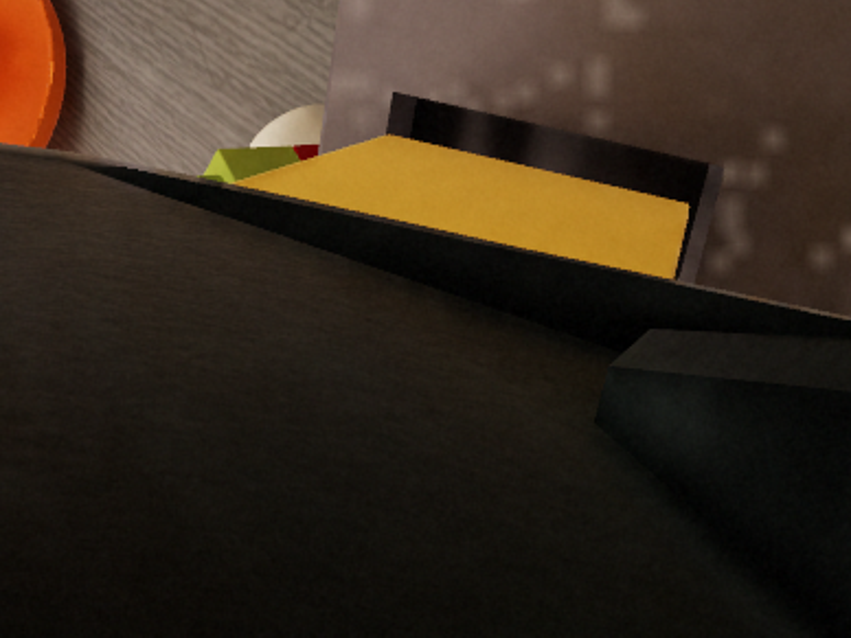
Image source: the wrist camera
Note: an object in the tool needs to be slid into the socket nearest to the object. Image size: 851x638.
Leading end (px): (481, 433)
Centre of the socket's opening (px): (500, 386)
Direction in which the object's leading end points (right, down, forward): [0.27, -0.15, 0.95]
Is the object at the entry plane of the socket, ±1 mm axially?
No
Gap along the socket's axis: 11 mm
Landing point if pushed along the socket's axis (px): (494, 391)
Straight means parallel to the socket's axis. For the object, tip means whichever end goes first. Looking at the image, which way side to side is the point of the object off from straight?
Right
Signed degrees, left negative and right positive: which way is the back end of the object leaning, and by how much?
-6°
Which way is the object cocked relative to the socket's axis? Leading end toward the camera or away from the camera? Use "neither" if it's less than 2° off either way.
Away
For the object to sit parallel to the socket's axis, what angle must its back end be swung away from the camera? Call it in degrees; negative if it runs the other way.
9
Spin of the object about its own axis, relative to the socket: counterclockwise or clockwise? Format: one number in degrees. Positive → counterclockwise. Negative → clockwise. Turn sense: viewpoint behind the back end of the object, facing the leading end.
1
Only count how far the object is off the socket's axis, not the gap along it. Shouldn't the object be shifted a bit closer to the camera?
Yes
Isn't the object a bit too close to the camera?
No
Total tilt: 11°
